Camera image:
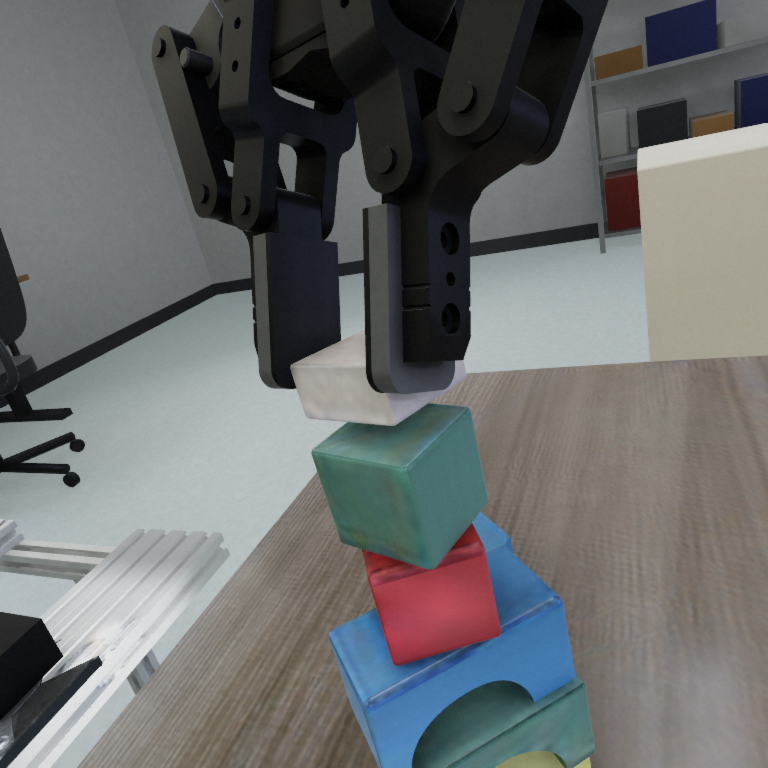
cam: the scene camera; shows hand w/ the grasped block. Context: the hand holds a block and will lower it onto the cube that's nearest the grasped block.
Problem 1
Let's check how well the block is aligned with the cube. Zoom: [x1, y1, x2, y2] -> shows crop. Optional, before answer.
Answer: [220, 320, 510, 610]
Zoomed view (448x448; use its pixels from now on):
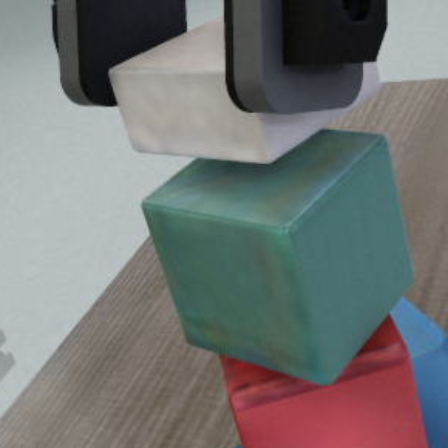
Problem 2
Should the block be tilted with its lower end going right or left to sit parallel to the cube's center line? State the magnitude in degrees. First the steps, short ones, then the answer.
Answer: Lower end at (257, 122)
10 mm back along its center line: (241, 64)
If it were straight, that would be at (243, 65)
The difference has a component of 0.7 px left
At about 6.32 px/mm, that's 0.7 / 6.32 = 0.1 mm
Its top leans asin(0.1 / 10) = 1° that way, so its lower end points right
Answer: 1° left
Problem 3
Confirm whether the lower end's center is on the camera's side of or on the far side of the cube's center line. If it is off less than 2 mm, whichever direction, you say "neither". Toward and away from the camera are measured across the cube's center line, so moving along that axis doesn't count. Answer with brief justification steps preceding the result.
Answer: Lower end at (257, 122), cube at (262, 165)
Gap along the axis ≈ 5.1 mm
Pushed straight on, it lands at (264, 149)
Its miss has a component of 15.0 px away from the camera
Scale that way ≈ 2.69 px/mm
Offset = 15.0 / 2.69 = 5.6 mm
Answer: far side
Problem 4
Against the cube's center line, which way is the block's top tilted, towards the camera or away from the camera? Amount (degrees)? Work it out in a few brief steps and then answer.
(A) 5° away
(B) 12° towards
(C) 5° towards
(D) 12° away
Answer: Lower end at (257, 122)
10 mm back along its center line: (241, 64)
If it were straight, that would be at (243, 65)
The difference has a component of 1.9 px away from the camera
At about 2.13 px/mm, that's 1.9 / 2.13 = 0.9 mm
Its top leans asin(0.9 / 10) = 5° that way, so its lower end points towards the camera
Answer: A
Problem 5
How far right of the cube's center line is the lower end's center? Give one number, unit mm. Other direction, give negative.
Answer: +0.9
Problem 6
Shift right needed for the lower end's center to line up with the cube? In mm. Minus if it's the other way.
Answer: -0.9
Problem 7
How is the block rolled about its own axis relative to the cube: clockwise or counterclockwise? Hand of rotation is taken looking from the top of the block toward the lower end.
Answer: clockwise
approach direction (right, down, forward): [0.23, 0.90, 0.37]
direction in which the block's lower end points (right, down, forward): [0.25, 0.93, 0.29]
